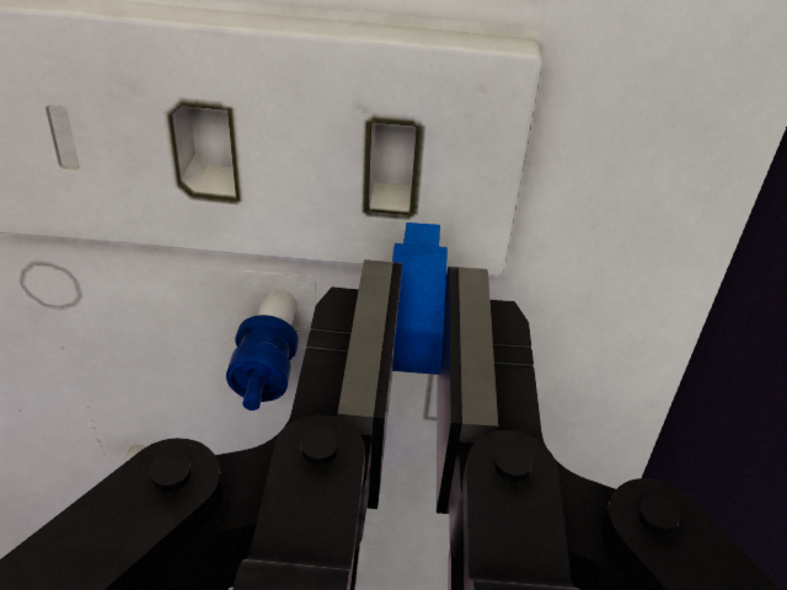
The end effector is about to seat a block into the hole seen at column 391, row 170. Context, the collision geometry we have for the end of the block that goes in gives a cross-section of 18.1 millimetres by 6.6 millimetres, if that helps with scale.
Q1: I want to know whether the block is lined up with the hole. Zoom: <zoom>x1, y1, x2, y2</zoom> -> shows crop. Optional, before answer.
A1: <zoom>200, 120, 540, 460</zoom>
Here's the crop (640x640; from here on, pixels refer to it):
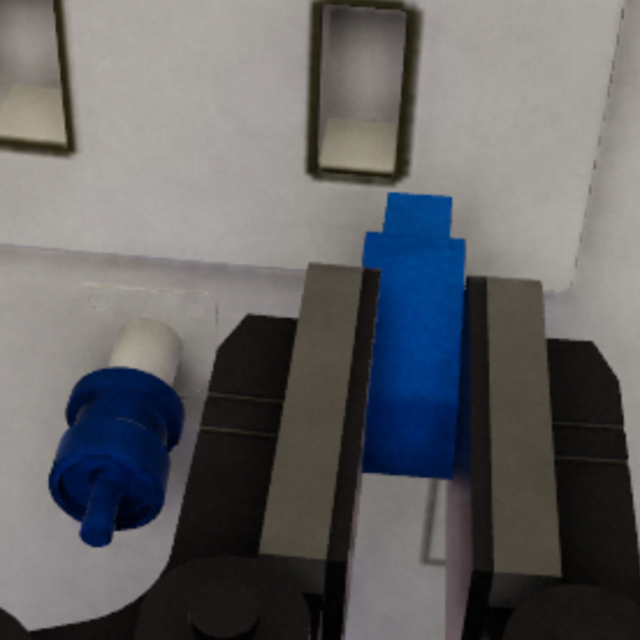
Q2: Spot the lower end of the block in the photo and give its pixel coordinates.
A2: [417, 264]
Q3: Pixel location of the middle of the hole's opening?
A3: [359, 95]
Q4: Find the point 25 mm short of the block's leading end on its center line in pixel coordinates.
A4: [405, 433]
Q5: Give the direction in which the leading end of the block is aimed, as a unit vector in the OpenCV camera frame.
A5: [0.07, -0.64, 0.76]
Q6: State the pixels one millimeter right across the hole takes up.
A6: 9.6
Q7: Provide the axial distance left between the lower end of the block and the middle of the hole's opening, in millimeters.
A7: 12.8 mm
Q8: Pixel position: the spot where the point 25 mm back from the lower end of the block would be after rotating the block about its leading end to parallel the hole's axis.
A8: [405, 434]
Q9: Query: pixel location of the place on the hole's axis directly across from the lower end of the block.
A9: [350, 164]
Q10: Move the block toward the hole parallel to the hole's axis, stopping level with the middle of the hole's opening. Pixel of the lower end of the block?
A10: [422, 192]
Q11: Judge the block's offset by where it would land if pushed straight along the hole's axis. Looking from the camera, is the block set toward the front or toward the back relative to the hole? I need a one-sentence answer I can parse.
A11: It is set toward the back.
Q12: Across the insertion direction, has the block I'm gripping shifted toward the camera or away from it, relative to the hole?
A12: It has shifted away from the camera.
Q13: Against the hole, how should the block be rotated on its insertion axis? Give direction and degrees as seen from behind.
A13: Clockwise 3°
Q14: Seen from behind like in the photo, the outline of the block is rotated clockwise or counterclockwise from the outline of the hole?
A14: counterclockwise
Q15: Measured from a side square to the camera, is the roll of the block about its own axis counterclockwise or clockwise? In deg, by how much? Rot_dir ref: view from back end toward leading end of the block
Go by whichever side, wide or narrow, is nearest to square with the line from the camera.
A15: counterclockwise, 2 deg
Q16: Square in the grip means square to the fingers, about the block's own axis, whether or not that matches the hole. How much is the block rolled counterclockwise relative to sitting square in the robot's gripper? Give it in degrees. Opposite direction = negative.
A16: 3
